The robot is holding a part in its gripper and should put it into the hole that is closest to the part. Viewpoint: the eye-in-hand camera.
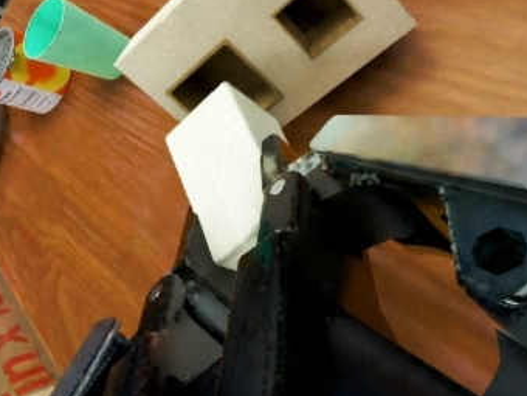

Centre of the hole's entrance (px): (224, 94)
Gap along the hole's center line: 19.8 mm
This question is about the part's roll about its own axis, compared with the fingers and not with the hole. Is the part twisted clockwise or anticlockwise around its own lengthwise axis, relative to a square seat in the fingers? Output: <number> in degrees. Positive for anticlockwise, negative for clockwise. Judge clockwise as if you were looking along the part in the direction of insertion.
1
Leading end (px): (222, 126)
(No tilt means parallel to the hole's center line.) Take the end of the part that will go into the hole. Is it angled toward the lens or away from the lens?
Toward the lens
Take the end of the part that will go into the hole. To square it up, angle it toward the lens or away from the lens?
Away from the lens
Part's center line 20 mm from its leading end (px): (237, 161)
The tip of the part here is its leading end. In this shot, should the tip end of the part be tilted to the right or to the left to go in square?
It should be tilted to the right.
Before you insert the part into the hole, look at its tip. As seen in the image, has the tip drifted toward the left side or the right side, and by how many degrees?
The left side, 20 degrees
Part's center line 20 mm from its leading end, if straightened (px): (219, 156)
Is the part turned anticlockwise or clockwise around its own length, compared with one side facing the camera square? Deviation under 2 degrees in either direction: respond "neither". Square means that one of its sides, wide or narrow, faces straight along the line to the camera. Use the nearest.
Anticlockwise
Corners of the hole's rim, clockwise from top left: (169, 93), (225, 43), (280, 96), (224, 141)
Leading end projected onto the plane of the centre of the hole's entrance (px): (224, 103)
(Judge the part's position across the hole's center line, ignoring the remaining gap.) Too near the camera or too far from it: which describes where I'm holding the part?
Too far from it.
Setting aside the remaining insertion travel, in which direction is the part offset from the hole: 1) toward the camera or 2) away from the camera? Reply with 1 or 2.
2
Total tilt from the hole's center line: 22 degrees
